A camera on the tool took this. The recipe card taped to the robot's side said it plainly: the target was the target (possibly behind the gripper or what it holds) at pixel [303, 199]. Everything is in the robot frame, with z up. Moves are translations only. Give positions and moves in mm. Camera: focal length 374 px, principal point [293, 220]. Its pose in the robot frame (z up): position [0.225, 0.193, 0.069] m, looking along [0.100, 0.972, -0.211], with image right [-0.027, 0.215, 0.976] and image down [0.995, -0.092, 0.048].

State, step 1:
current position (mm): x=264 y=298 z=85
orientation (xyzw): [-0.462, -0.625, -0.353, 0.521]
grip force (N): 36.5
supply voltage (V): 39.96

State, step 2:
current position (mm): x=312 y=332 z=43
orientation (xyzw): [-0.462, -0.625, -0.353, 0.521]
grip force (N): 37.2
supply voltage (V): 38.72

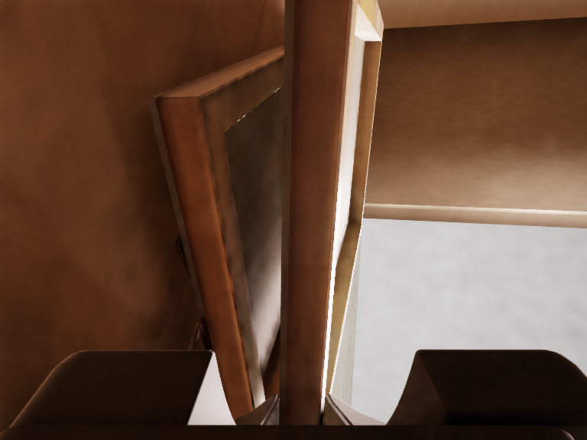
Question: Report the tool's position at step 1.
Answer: x=264 y=298 z=85
